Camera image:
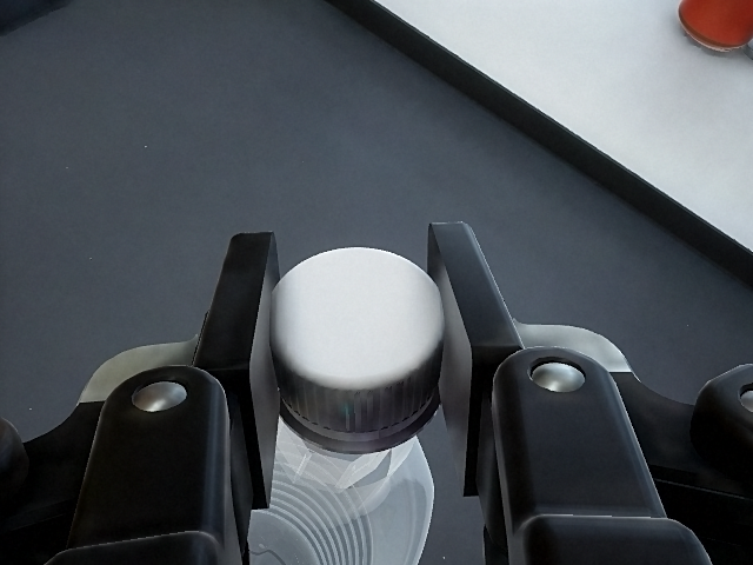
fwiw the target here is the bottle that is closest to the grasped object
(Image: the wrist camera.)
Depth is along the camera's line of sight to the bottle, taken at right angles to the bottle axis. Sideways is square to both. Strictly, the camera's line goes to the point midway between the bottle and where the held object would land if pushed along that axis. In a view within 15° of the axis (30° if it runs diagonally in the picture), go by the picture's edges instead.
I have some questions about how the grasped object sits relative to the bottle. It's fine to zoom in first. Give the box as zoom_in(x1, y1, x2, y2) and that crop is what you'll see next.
zoom_in(190, 240, 500, 550)
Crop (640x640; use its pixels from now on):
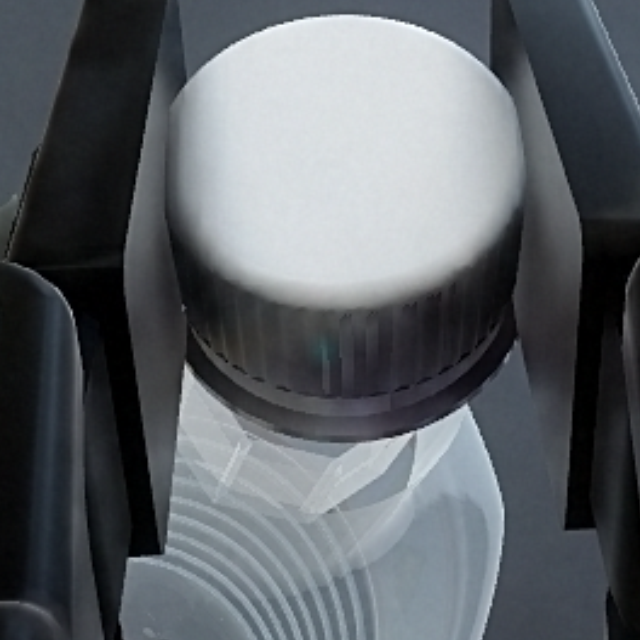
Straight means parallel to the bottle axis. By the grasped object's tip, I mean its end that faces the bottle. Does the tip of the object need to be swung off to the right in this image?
No.
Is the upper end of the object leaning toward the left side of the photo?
Yes
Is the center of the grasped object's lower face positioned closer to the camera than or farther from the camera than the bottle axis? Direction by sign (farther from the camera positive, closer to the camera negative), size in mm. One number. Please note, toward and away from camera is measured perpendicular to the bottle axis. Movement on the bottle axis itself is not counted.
+0.5
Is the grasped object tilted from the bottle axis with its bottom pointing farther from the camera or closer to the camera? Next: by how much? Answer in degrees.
3 degrees closer
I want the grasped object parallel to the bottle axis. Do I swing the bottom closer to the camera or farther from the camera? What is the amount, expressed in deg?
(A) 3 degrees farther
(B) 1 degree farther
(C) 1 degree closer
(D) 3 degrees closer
A
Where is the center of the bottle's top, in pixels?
[311, 347]
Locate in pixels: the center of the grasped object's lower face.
[346, 281]
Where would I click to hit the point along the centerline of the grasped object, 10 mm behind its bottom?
[344, 200]
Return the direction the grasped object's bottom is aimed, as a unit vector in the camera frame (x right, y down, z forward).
[0.00, 0.67, 0.74]
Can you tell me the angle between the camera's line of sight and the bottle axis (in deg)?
26
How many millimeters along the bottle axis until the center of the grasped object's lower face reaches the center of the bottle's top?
11.8 mm
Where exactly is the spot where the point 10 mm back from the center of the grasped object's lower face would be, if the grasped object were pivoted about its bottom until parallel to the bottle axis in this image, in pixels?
[378, 220]
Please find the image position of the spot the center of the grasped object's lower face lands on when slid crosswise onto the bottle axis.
[342, 286]
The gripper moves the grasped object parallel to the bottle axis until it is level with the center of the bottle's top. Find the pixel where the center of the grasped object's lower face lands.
[314, 343]
